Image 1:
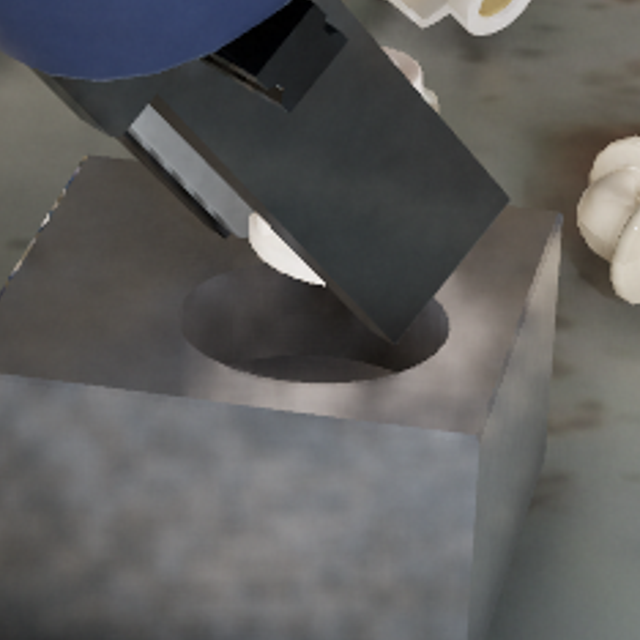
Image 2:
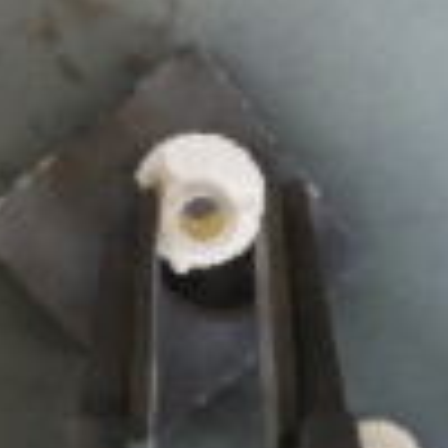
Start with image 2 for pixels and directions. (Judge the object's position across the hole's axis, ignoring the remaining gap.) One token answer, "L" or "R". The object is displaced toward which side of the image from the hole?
L
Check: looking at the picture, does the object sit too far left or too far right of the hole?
Too far left
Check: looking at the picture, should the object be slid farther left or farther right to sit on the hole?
Farther right
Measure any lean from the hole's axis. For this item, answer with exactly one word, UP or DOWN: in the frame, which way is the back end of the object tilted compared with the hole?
DOWN
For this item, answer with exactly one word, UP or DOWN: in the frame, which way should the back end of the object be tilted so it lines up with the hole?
UP
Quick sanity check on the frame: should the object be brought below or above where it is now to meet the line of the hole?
Below
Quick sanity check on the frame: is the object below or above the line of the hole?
Above
